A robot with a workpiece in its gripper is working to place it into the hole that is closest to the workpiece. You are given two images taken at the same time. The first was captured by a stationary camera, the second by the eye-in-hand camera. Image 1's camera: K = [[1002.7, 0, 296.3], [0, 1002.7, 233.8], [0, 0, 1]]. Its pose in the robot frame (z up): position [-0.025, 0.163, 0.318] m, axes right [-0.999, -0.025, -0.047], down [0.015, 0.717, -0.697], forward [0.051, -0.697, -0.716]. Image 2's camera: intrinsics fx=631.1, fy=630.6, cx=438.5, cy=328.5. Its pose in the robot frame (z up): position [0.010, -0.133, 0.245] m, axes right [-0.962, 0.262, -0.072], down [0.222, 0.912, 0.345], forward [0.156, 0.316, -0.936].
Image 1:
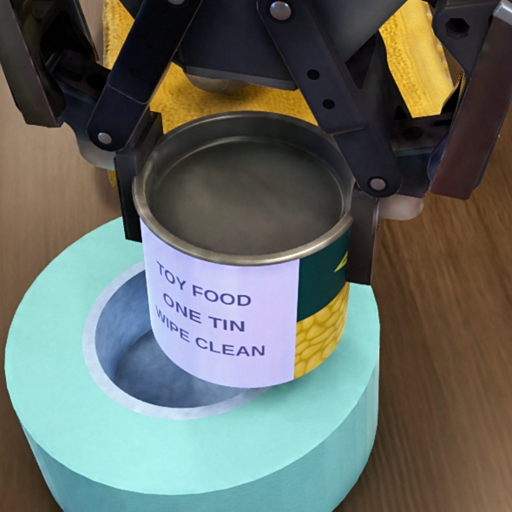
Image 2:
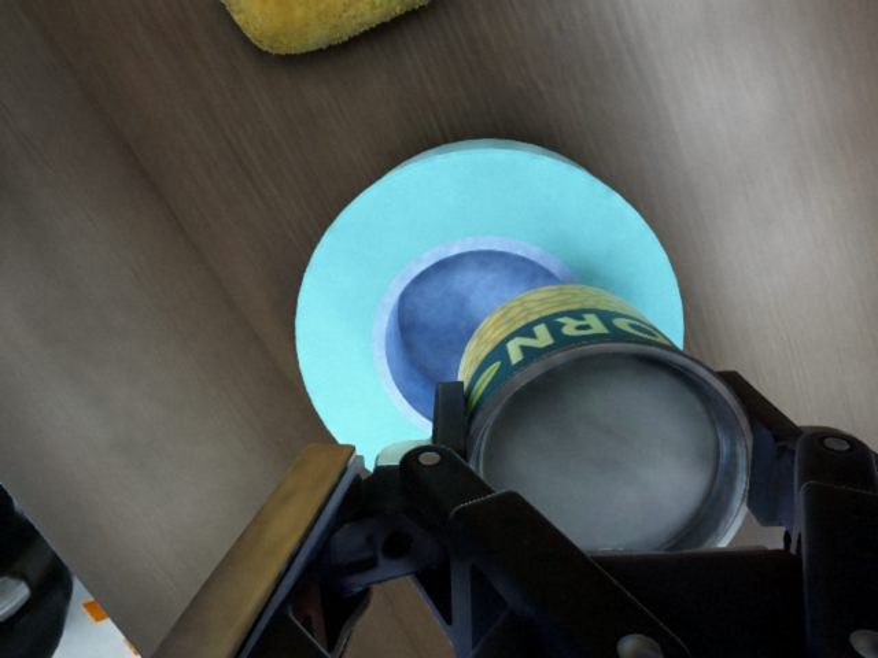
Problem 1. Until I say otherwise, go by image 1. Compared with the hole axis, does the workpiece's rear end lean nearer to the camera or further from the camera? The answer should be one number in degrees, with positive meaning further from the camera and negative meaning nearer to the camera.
1
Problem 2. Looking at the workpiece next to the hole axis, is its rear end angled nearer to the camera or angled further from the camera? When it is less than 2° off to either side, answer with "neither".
neither
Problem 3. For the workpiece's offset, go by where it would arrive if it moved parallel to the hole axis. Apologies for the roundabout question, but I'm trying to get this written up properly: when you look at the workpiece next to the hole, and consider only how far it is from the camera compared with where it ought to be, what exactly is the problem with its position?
It's too close to the camera
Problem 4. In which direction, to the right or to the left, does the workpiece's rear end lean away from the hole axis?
Right
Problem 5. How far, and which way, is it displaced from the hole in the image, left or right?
19.5 mm right
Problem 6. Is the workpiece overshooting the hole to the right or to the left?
right
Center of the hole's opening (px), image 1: (192, 326)
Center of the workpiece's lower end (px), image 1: (249, 310)
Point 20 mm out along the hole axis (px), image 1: (185, 288)
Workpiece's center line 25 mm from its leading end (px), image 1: (248, 256)
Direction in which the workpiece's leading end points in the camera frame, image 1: [-0.03, 0.72, 0.70]
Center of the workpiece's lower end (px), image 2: (561, 385)
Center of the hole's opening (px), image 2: (485, 348)
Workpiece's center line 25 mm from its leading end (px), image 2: (578, 420)
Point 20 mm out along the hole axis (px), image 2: (484, 373)
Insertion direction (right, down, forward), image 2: [0.07, -0.35, 0.94]
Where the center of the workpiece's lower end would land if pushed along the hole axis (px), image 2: (555, 359)
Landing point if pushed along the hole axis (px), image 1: (253, 347)
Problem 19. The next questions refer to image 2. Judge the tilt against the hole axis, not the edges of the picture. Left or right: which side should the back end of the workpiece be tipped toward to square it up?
Left
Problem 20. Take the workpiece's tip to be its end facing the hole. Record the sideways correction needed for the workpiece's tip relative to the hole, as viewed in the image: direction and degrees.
Right, 4°
